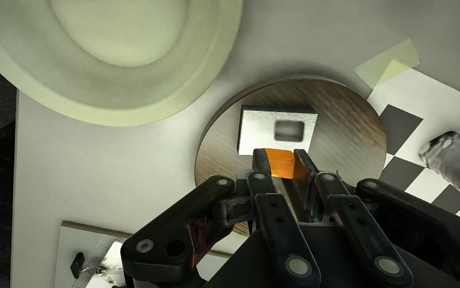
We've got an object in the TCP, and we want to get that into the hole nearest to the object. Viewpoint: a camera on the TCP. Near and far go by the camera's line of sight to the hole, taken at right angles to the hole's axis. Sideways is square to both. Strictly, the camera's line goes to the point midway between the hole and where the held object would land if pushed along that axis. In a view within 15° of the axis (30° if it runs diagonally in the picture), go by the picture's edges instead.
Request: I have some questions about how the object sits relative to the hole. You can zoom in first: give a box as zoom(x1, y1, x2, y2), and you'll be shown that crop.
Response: zoom(220, 50, 350, 180)
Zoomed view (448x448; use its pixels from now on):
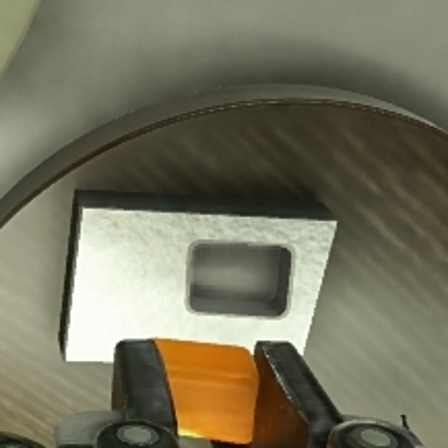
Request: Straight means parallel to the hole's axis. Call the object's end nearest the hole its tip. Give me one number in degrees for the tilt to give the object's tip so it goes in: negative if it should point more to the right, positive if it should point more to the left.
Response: +9°
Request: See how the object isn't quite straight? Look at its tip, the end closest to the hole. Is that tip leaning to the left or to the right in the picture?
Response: Right
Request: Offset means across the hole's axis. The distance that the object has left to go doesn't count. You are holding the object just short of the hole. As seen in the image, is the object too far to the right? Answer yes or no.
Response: No
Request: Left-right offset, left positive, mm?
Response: 16.7 mm
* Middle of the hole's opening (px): [239, 280]
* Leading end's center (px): [195, 372]
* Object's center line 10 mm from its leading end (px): [198, 402]
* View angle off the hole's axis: 31°
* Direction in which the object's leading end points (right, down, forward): [0.09, -0.52, 0.85]
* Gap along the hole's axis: 27.6 mm
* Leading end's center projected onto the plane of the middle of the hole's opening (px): [167, 306]
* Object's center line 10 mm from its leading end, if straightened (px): [207, 400]
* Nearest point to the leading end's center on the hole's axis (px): [278, 343]
